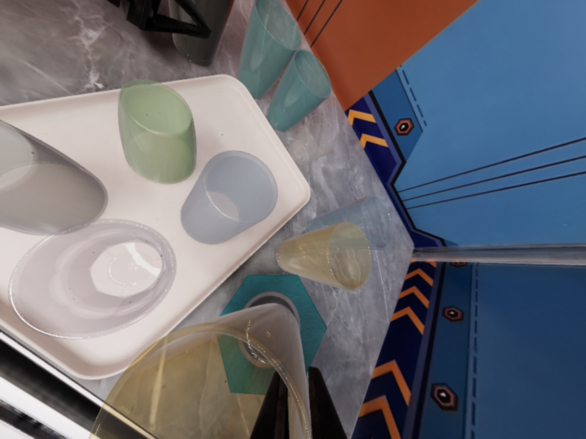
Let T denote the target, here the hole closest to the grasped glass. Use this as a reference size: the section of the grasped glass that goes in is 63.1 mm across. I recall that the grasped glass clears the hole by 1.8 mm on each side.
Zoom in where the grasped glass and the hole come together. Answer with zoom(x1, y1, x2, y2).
zoom(150, 179, 410, 439)
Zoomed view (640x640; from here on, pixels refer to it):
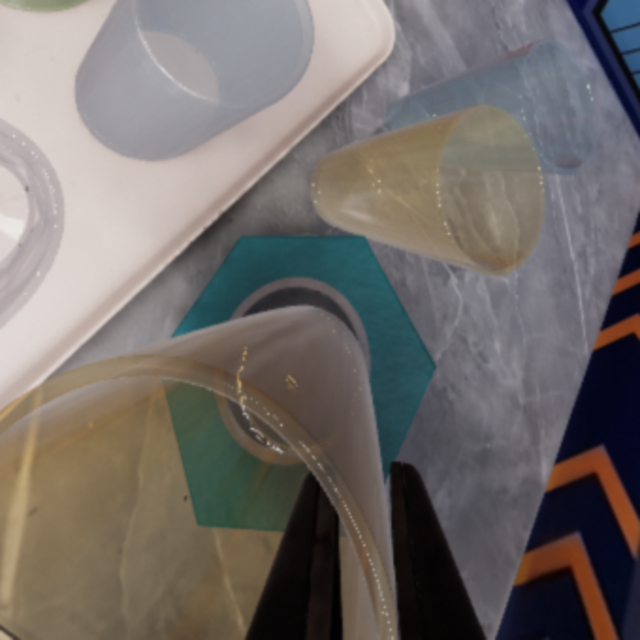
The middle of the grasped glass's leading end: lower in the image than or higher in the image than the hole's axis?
Lower
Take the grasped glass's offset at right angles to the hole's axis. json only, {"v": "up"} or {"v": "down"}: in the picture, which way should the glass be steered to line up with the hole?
{"v": "up"}
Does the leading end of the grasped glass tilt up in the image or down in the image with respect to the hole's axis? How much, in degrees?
13 degrees up
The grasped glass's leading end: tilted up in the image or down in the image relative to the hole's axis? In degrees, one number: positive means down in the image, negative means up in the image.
-13
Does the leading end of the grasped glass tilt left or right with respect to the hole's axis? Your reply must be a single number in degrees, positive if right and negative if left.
-1
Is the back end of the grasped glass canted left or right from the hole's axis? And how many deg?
1 degree right
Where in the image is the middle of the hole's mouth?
(291, 362)
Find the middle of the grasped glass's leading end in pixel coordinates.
(301, 376)
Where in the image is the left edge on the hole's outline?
(224, 361)
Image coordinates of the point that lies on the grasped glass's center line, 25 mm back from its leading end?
(288, 397)
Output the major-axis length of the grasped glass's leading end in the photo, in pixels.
151
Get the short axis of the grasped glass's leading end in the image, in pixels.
129
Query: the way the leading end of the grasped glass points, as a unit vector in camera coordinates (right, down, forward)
[0.09, 0.30, 0.95]
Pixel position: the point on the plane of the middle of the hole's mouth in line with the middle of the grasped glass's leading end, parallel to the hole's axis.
(305, 375)
